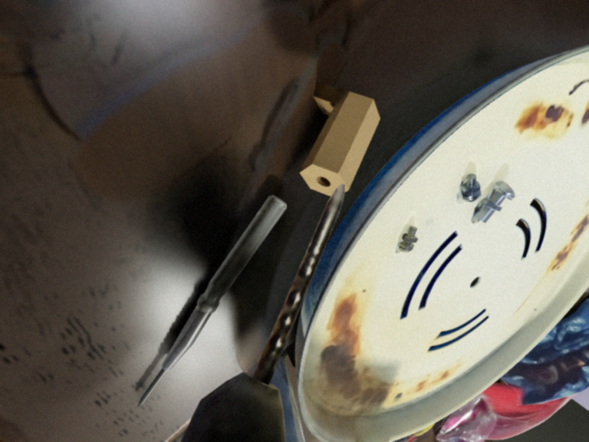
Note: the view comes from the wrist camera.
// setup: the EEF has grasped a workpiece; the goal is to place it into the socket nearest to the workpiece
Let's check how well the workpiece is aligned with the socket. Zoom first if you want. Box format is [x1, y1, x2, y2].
[260, 130, 400, 270]
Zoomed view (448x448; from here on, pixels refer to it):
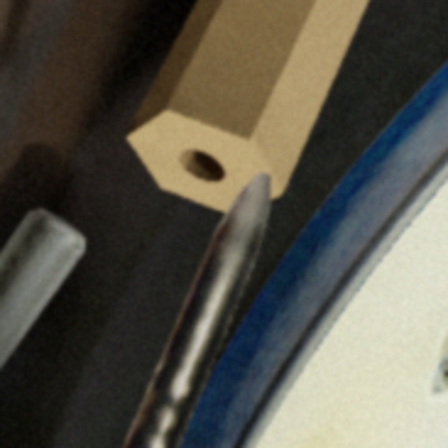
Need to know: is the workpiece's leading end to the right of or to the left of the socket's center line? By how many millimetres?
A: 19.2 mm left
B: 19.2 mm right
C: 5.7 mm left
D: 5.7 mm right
D
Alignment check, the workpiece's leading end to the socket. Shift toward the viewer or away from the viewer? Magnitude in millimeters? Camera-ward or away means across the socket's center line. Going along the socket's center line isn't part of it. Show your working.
Leading end at [264, 176], socket at [201, 166]
Gap along the axis ≈ 3.9 mm
Pushed straight in, it lands at [280, 142]
Its miss has a component of 54.2 px toward the viewer
Scale that way ≈ 5.75 px/mm
Offset = 54.2 / 5.75 = 9.4 mm
Answer: Away, 9.4 mm
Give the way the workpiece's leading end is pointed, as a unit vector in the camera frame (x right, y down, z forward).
[0.40, -0.84, 0.37]
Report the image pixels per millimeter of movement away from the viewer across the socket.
5.2
